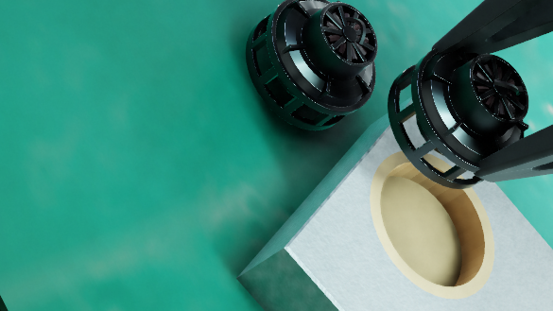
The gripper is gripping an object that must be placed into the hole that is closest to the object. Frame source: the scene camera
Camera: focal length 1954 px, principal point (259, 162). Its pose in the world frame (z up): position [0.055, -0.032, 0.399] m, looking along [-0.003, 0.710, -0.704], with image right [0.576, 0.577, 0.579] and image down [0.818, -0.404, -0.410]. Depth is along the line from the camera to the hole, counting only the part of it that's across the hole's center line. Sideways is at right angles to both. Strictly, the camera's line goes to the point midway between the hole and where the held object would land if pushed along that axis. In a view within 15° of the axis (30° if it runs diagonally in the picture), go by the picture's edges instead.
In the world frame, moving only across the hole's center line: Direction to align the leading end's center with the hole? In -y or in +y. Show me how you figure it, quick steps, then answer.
Move down in the image ≈ 22.2 mm, along [1.00, -0.07, 0.00]
Move away from the camera ≈ -5.2 mm, along [0.07, 1.00, 0.00]
y: 22.2 × -0.07 + -5.2 × 1.0 = -6.8 mm
=> -y
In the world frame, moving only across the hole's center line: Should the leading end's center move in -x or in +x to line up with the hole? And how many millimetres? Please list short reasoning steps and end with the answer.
Move down in the image ≈ 22.2 mm, along [1.00, -0.07, 0.00]
Move away from the camera ≈ -5.2 mm, along [0.07, 1.00, 0.00]
x: 22.2 × 1.0 + -5.2 × 0.07 = 21.8 mm
=> +x, 21.8 mm
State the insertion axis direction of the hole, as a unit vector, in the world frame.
[0.00, 0.00, -1.00]
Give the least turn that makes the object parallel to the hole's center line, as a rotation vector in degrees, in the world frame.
[-1, 0, 0]
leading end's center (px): (440, 127)
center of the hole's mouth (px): (433, 223)
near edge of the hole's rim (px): (394, 249)
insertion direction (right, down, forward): [-0.58, 0.41, 0.70]
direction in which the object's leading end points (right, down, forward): [-0.57, 0.41, 0.71]
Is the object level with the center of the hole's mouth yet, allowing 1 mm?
no
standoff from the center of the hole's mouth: 17.1 mm
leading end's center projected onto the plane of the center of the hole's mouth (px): (402, 152)
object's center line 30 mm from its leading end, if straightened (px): (510, 81)
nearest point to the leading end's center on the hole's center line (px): (472, 200)
